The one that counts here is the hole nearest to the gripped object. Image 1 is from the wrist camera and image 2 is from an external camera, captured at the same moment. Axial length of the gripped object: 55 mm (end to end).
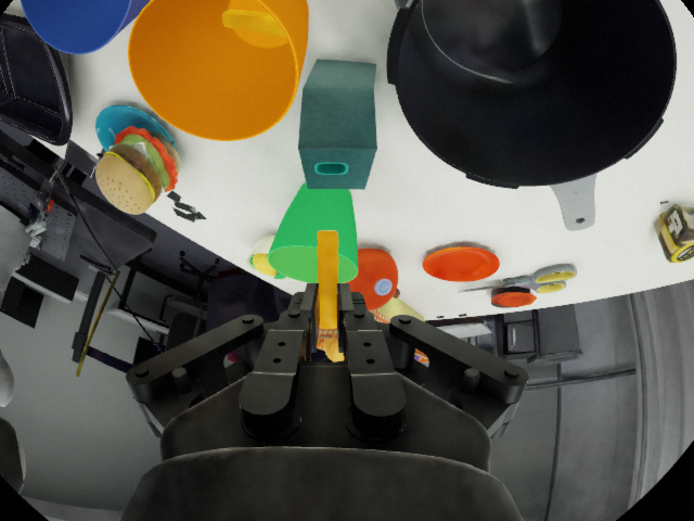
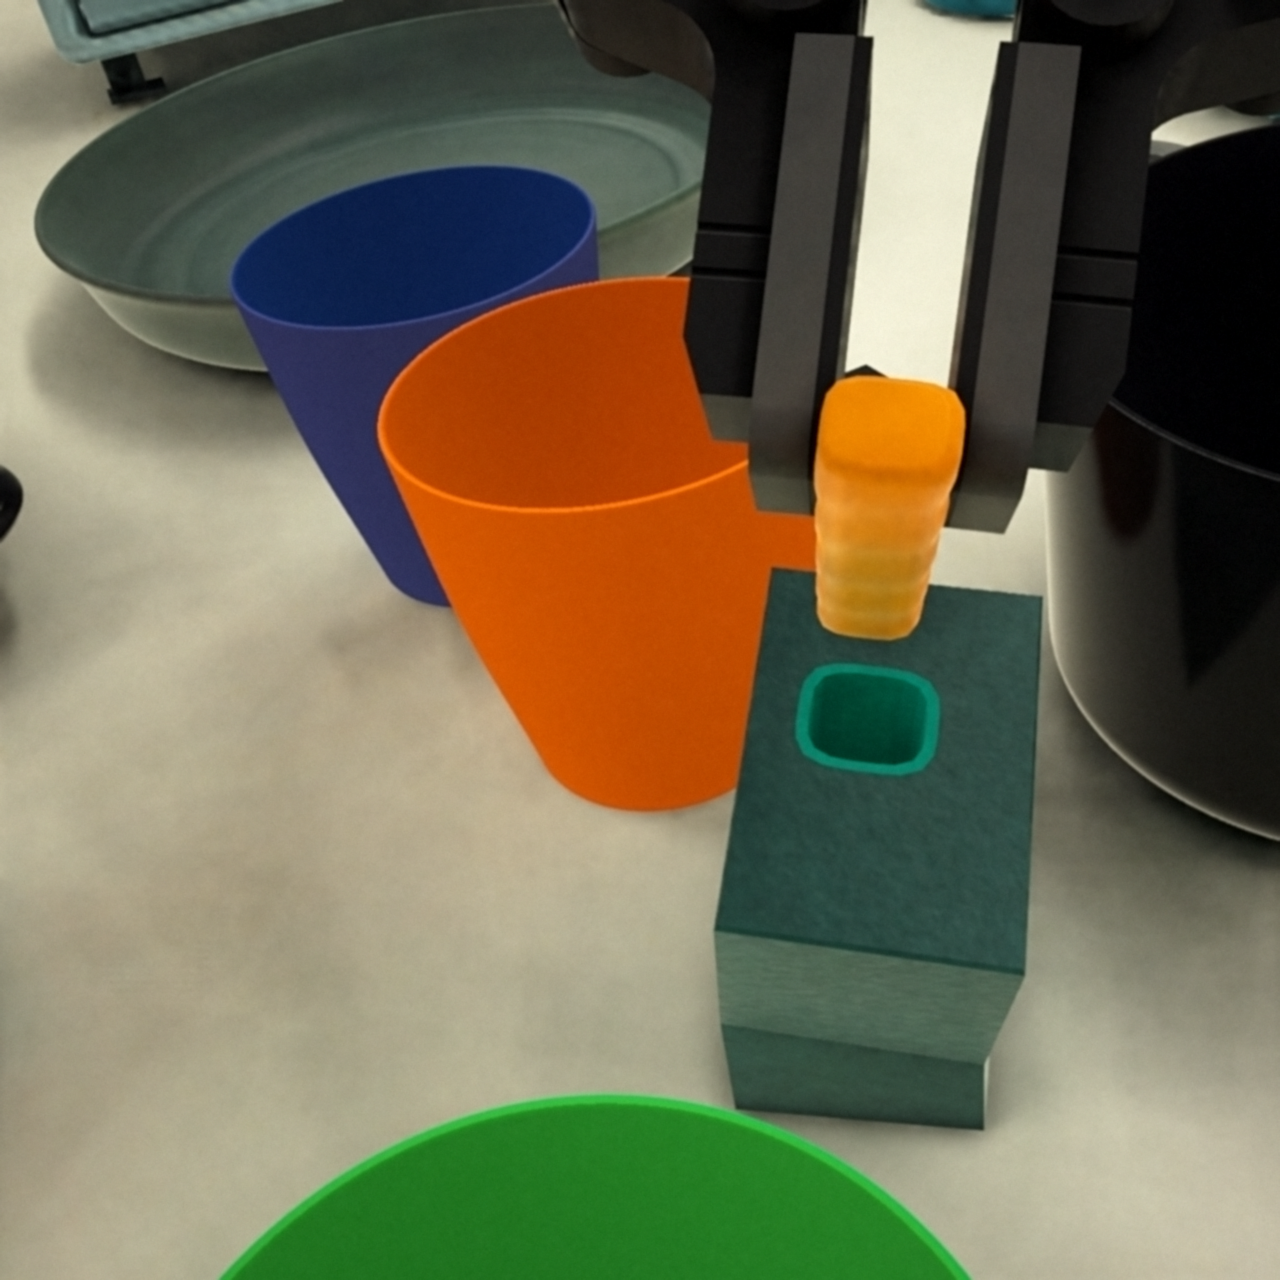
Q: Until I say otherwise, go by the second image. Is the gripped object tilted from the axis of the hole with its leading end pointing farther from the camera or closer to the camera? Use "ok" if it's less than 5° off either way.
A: farther
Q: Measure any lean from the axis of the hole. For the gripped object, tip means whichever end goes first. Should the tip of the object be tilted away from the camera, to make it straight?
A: No
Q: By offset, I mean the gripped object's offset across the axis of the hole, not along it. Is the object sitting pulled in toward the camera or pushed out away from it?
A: Pulled in toward the camera, 4 mm.
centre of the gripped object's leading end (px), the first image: (327, 230)
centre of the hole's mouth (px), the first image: (331, 168)
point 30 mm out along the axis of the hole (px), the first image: (330, 221)
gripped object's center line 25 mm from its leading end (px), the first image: (327, 276)
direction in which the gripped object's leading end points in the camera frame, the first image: [0.01, -0.98, -0.20]
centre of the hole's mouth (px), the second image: (867, 717)
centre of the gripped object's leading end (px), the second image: (868, 601)
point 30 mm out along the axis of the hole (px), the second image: (883, 594)
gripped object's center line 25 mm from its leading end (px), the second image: (875, 536)
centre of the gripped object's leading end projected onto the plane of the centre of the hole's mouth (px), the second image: (851, 742)
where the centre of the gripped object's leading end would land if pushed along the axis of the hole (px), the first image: (328, 171)
